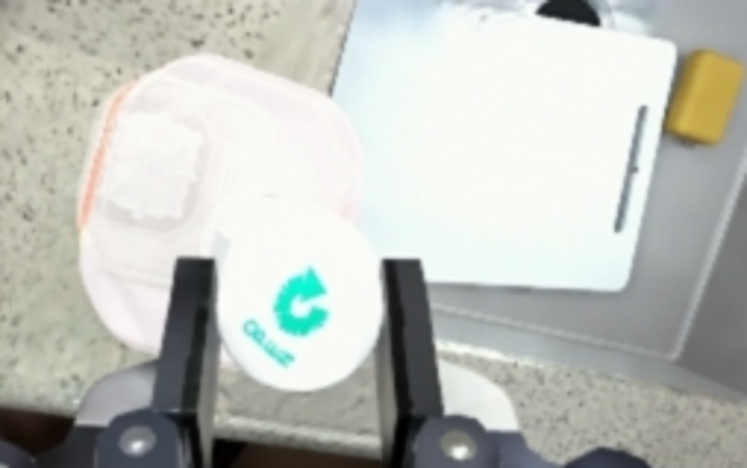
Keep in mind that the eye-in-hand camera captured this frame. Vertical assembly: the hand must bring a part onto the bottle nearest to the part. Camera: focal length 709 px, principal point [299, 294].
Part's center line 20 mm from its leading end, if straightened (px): [332, 310]
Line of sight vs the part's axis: 13°
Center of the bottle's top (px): [292, 267]
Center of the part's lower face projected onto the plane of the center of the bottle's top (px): [291, 278]
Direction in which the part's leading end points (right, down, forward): [-0.01, -0.24, 0.97]
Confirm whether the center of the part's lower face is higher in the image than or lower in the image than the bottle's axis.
Lower
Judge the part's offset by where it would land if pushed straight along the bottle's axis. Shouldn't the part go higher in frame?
Yes
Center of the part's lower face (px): [300, 285]
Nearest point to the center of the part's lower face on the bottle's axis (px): [300, 273]
